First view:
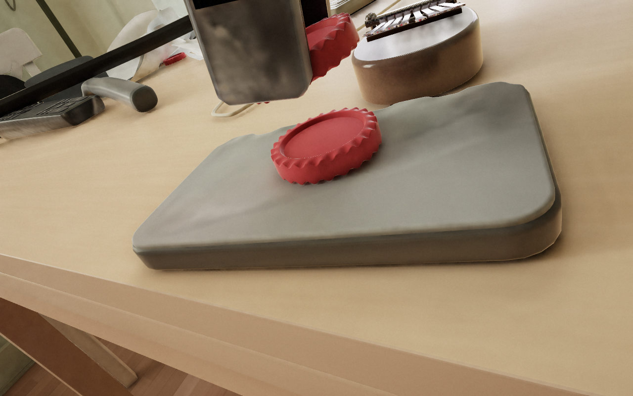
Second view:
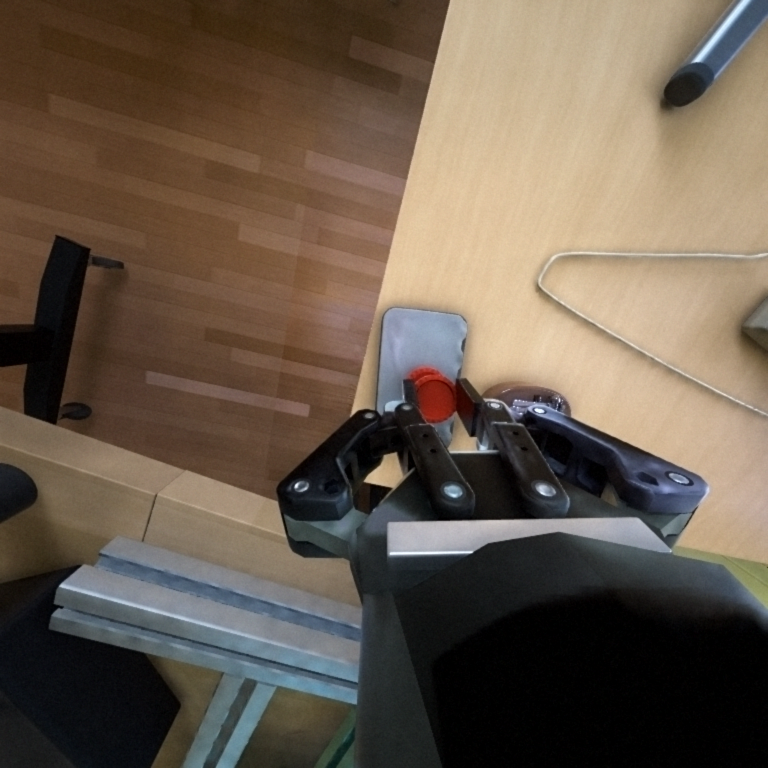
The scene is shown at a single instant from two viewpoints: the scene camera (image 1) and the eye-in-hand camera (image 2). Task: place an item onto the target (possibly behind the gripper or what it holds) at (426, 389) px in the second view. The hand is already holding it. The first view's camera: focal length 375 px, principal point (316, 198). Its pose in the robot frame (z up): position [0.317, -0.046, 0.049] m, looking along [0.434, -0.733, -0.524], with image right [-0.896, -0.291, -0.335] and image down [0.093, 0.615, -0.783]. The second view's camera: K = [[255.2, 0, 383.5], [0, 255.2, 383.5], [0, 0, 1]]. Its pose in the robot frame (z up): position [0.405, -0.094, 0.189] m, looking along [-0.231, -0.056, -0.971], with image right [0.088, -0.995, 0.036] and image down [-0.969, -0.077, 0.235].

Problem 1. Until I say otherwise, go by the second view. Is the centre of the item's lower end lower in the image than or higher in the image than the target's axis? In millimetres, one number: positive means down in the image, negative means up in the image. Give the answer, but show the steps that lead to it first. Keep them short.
Leading end at (432, 398), target at (426, 389)
Gap along the axis ≈ 18.2 mm
Pushed straight on, it lands at (427, 391)
Its miss has a component of 1.7 px down in the image
Scale that way ≈ 1.3 px/mm
Offset = 1.7 / 1.3 = 1.3 mm
=> 1.3

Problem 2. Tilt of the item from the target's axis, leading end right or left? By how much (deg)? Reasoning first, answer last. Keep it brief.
Leading end at (432, 398)
10 mm back along its center line: (435, 400)
If it were straight, that would be at (436, 402)
The difference has a component of 0.8 px left
At about 1.55 px/mm, that's 0.8 / 1.55 = 0.5 mm
Its tail end leans asin(0.5 / 10) = 3° that way, so its leading end points right
=> Right, 3°

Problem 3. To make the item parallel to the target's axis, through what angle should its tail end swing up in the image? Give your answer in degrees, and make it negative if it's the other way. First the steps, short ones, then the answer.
Leading end at (432, 398)
10 mm back along its center line: (435, 400)
If it were straight, that would be at (436, 402)
The difference has a component of 2.2 px up in the image
At about 1.5 px/mm, that's 2.2 / 1.5 = 1.5 mm
Its tail end leans asin(1.5 / 10) = 9° that way, so its leading end points down in the image
=> -9
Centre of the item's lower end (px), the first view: (304, 69)
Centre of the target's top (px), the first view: (321, 133)
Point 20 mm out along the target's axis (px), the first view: (296, 65)
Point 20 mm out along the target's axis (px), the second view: (432, 397)
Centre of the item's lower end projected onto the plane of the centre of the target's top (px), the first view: (326, 130)
